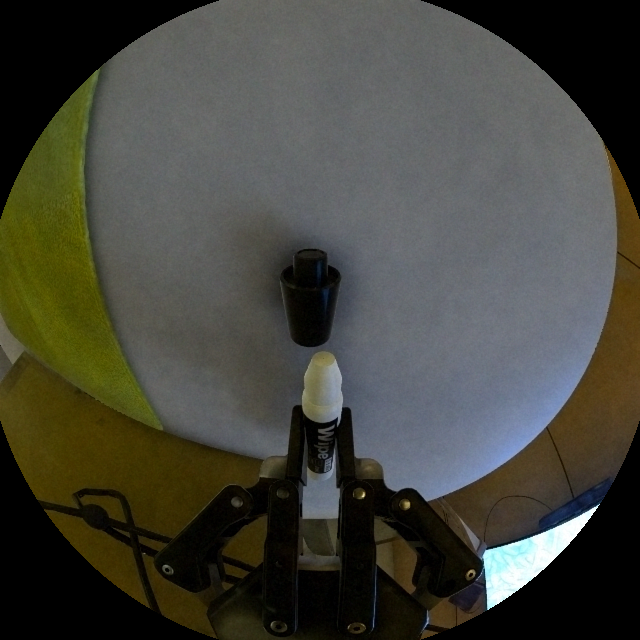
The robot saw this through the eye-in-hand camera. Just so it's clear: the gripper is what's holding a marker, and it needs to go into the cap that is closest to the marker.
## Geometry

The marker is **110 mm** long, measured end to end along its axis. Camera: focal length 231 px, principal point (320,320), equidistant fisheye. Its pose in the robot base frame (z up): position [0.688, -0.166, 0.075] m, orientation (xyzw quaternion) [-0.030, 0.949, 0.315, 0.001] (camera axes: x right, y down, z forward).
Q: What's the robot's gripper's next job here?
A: Swing the marker's back end 4.9 deg further from the camera, pivoting on its leading end. Shift the marker 5 mm to the left and 8 mm further from the camera. Then slide it straight in.
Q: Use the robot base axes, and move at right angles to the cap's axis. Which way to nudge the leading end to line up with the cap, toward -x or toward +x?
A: +x
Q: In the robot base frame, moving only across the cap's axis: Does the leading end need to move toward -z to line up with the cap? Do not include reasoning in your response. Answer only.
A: Yes
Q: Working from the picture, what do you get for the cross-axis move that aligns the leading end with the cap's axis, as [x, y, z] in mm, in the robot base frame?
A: [5.2, 0.0, -8.0]
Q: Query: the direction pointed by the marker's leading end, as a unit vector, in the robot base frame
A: [0.04, -1.00, -0.07]
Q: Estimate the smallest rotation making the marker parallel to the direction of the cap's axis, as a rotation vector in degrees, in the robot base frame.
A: [-5, 0, -1]
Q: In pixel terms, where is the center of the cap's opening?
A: (310,332)
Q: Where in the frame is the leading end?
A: (323,358)
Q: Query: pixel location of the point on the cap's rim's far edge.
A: (311,320)
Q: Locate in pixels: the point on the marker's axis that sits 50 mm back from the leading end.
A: (321,430)
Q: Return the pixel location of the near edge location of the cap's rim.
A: (309,346)
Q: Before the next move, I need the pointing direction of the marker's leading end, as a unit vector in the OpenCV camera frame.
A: [0.01, -0.84, -0.54]
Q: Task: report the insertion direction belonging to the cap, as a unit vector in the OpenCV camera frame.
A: [0.03, -0.79, -0.61]
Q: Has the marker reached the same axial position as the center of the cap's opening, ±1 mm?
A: No
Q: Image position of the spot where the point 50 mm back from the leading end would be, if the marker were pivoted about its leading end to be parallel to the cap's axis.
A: (319,423)
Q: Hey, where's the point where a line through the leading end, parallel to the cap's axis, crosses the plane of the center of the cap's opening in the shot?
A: (324,348)
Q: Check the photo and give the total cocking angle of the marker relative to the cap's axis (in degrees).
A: 5.0 deg
